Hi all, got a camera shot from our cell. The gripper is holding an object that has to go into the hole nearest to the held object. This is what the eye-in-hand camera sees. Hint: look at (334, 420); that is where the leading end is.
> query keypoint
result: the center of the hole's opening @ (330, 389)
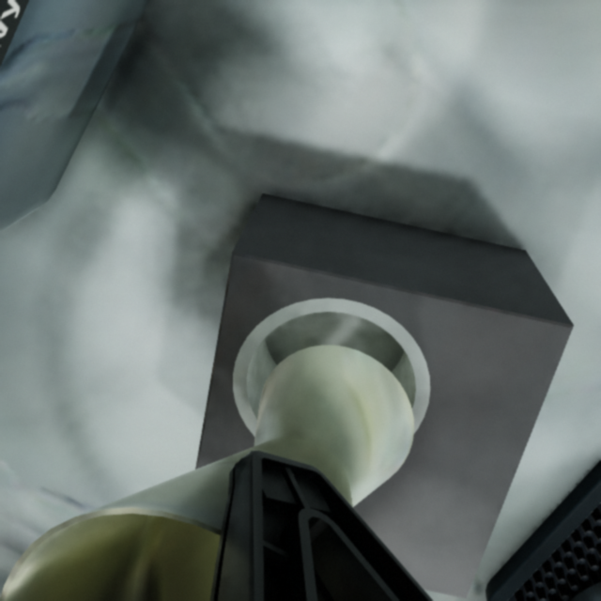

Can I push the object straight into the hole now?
Not yet. Tilt the object's back end 12 degrees right and 7 degrees to the far side, pivoting on its leading end. Shift the object 2 mm left and 6 mm to the near side. Then guide it straight in.
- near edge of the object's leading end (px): (342, 346)
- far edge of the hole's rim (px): (325, 459)
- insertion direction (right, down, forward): [0.08, -0.39, 0.92]
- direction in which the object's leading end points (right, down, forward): [0.28, -0.26, 0.93]
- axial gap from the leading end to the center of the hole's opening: 7 mm
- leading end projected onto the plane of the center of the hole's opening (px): (335, 406)
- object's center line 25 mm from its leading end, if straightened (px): (330, 476)
